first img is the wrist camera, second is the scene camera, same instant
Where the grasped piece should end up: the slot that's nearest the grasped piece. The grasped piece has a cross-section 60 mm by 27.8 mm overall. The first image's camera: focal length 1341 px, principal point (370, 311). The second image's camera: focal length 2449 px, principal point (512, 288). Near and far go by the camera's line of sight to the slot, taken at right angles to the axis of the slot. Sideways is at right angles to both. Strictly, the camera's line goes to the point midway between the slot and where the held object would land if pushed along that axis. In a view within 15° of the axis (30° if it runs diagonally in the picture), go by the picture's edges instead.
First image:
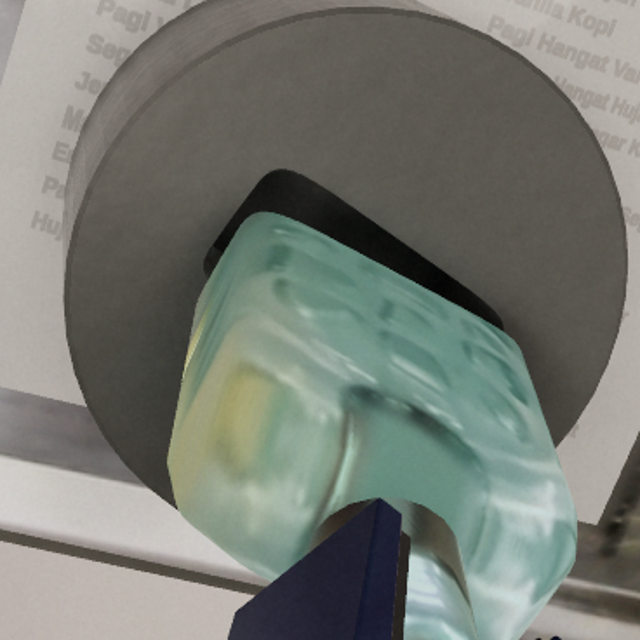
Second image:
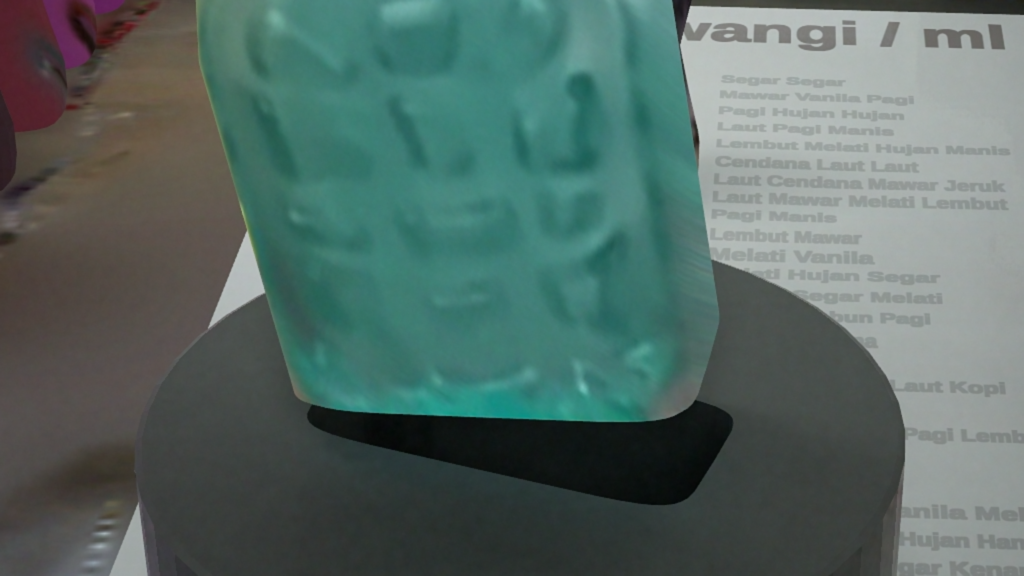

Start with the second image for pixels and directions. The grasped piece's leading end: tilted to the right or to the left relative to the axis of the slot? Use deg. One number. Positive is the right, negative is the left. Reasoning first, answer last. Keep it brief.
Leading end at (507, 361)
50 mm back along its center line: (443, 69)
If it were straight, that would be at (498, 45)
The difference has a component of 55.5 px to the left
At about 7.53 px/mm, that's 55.5 / 7.53 = 7.4 mm
Its tail end leans asin(7.4 / 50) = 9° that way, so its leading end points to the right
Answer: 9
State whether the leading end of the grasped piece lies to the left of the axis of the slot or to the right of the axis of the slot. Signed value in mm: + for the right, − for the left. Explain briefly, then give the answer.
Leading end at (507, 361), slot at (519, 418)
Gap along the axis ≈ 11.5 mm
Pushed straight in, it lands at (509, 427)
Its miss has a component of 9.8 px to the left
Scale that way ≈ 6.8 px/mm
Offset = 9.8 / 6.8 = 1.4 mm
Answer: -1.4
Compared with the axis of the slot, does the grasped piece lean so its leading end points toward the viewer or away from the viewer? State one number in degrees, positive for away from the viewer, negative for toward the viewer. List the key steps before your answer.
If it were straight, the grasped piece would be seen about 58° from end-on
It's seen about 52° from end-on
Its tail end leans 58 - 52 = 6° toward the viewer, so its leading end points away from the viewer
Answer: 6
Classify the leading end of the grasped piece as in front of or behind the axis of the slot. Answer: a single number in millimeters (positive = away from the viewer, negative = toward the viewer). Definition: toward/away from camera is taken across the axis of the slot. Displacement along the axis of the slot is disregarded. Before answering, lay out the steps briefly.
The second image: leading end at (507, 361), slot at (519, 418)
The first image: leading end at (361, 330), slot at (358, 299)
Let g be the gap along the axis, d the offset away from the second image's camera, and s the offset to the right in the second image
s ≈ -1.4 mm
In the second image it looks 8.2 mm out along the axis: 0.83 g + 0.56 d = 8.2
In the first image it looks 5.1 mm out along the axis: 0.38 g - 0.66 d + 0.64 s = 5.1
Solving: g = 11.5 mm, d = -2.4 mm
Answer: -2.4
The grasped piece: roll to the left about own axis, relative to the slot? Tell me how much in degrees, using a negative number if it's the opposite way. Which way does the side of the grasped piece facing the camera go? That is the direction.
-8
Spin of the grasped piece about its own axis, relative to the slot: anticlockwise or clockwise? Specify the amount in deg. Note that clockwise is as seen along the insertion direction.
anticlockwise, 8 degrees
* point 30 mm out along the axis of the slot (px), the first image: (393, 354)
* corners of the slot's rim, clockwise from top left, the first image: (278, 154), (516, 322), (431, 431), (189, 275)
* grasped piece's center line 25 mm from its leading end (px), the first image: (366, 390)
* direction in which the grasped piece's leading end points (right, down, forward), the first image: [-0.04, -0.40, 0.92]
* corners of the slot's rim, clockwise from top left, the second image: (376, 331), (745, 409), (680, 515), (291, 426)
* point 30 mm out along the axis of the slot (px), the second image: (514, 241)
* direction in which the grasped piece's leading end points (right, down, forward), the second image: [0.17, 0.79, 0.59]
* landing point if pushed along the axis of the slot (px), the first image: (348, 310)
